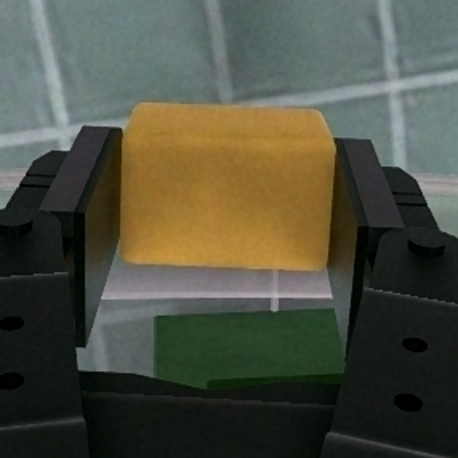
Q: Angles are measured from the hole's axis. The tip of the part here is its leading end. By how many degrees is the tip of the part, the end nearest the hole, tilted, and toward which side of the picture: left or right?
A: 3.1° to the left
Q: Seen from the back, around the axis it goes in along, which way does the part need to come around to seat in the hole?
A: Counterclockwise
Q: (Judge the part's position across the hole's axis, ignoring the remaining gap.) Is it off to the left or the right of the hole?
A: left
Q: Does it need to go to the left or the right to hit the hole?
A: right
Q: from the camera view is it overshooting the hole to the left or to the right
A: to the left
